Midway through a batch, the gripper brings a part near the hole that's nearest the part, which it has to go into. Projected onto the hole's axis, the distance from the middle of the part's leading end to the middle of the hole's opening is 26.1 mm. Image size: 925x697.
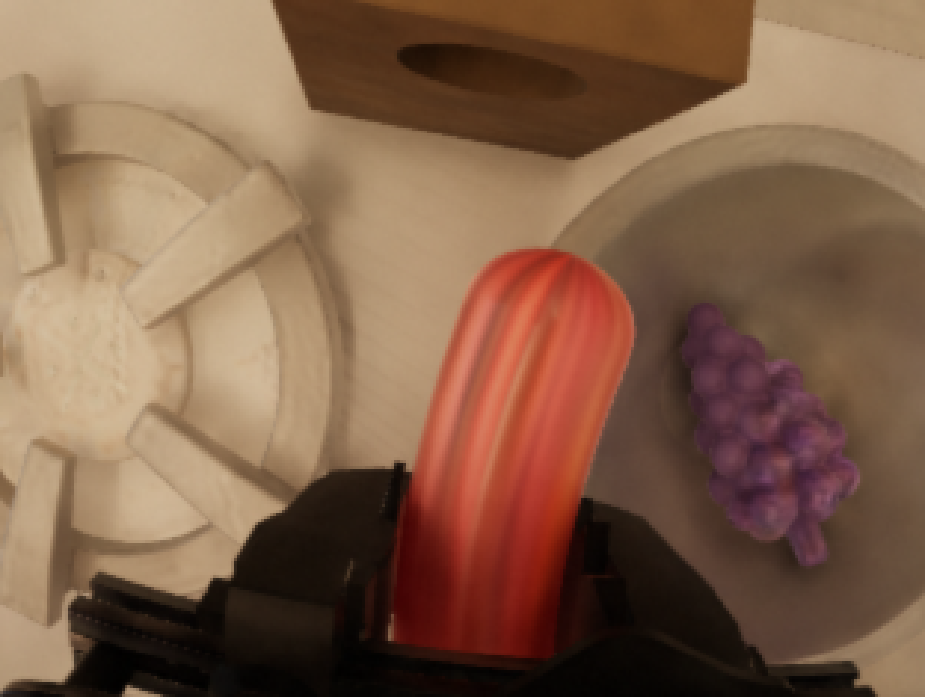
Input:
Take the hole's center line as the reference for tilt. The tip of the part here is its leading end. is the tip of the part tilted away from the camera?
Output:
no
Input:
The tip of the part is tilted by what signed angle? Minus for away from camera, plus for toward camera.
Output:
+5°
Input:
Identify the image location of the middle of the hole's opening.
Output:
(491, 73)
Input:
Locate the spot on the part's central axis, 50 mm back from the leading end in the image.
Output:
(509, 559)
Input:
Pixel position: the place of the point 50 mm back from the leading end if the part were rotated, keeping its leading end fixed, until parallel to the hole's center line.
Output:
(504, 569)
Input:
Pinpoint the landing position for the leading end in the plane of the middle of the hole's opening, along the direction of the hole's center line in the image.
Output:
(578, 79)
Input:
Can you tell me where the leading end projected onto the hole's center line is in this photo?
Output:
(463, 236)
